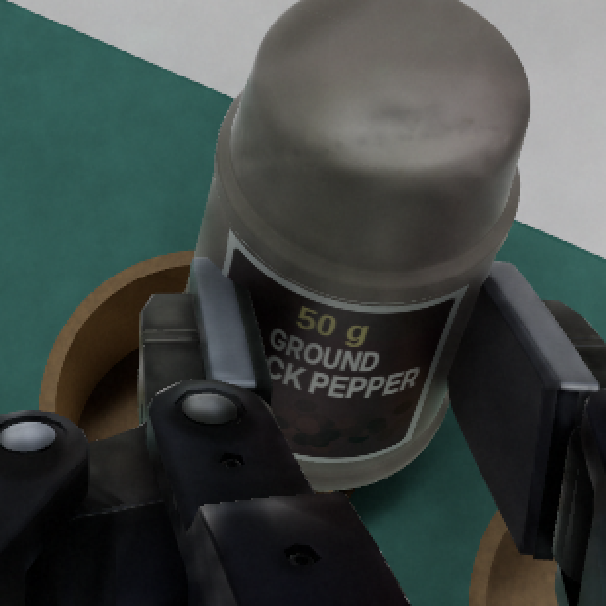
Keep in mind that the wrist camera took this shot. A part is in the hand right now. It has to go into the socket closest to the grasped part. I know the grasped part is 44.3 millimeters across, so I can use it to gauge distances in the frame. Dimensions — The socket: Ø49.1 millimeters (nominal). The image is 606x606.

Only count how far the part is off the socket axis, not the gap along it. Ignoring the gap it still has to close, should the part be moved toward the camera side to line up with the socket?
Yes
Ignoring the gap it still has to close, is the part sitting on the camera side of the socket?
No
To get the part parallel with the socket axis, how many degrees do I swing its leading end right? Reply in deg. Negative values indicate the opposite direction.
1
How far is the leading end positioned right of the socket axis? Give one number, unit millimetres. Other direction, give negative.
14.7
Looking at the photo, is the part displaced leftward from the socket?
No
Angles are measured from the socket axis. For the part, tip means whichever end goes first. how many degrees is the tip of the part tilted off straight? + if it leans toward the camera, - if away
+13°
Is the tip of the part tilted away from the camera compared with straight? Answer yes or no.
no
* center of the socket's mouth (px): (204, 404)
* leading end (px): (307, 361)
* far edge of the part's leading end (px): (327, 248)
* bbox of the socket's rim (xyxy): [55, 264, 355, 559]
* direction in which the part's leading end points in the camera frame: [-0.03, 0.60, 0.80]
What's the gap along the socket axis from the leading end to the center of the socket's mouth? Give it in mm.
Can't tell exactly when looking along the axis: roughly 0 to 15 mm. A look from the side would settle it.
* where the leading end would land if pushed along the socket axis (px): (302, 376)
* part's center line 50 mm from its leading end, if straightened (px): (346, 243)
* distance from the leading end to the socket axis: 16.8 mm
